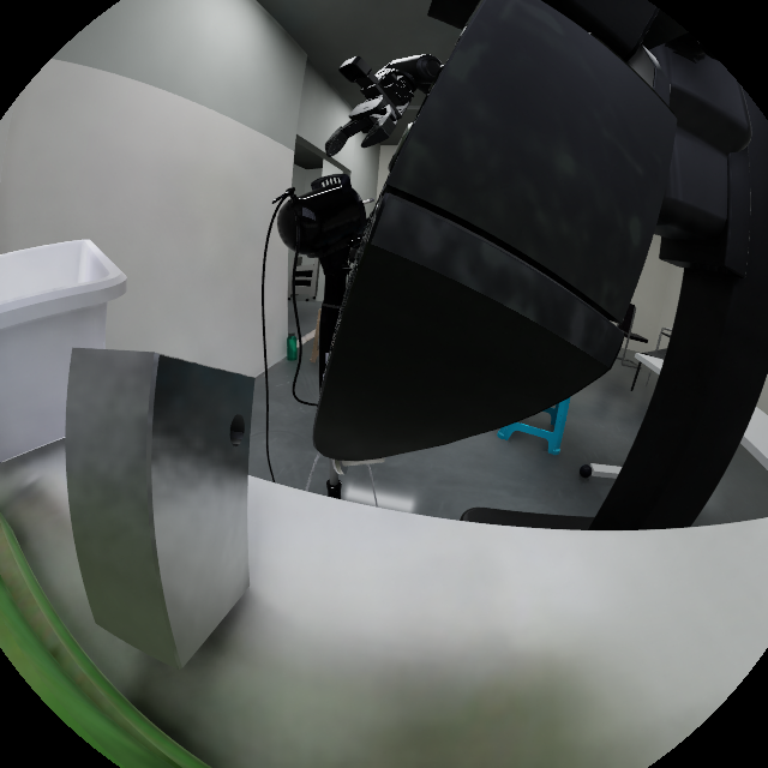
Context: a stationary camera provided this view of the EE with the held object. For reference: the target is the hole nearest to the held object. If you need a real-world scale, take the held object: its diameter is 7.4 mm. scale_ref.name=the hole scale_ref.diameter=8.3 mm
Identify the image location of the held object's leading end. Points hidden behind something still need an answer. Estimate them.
(334, 458)
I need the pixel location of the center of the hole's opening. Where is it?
(237, 430)
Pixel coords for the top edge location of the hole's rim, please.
(239, 413)
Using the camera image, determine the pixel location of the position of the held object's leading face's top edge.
(333, 442)
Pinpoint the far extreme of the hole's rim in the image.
(244, 431)
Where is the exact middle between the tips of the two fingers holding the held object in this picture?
(349, 454)
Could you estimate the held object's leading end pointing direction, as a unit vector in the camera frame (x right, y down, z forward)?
[-0.98, 0.14, 0.12]
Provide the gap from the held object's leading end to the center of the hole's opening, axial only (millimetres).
25.6 mm
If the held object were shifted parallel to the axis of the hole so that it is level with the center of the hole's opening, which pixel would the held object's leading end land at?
(231, 444)
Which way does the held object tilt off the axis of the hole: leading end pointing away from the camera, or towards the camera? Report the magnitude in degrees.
Away, 9°
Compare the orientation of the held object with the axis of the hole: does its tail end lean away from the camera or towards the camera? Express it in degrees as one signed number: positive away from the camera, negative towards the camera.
-9
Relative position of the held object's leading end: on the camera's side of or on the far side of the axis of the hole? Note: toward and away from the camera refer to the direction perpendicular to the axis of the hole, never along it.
Camera's side
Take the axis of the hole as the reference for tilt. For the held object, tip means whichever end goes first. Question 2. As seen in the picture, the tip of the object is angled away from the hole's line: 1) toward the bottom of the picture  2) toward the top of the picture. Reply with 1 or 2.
1
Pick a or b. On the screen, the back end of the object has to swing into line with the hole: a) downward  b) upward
a
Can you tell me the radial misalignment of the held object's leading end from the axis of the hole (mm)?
4.4 mm
